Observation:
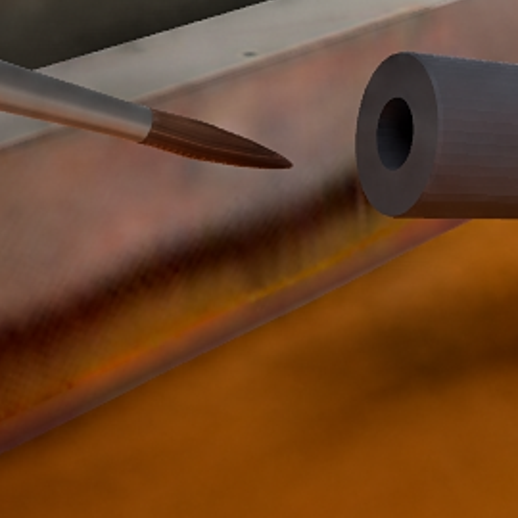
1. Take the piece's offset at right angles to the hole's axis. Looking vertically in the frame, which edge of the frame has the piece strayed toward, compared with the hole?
The bottom edge
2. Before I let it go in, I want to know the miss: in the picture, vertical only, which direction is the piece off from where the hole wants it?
Down
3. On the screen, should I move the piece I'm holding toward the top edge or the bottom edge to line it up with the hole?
top
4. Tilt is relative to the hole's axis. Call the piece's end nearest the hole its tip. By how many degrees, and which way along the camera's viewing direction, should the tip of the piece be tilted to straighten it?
7° toward the camera
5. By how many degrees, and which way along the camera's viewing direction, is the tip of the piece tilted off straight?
7° away from the camera
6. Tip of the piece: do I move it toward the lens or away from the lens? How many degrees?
Toward the lens, 7°
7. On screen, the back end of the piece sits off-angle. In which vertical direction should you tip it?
Down
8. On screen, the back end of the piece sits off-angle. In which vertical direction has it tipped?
Up
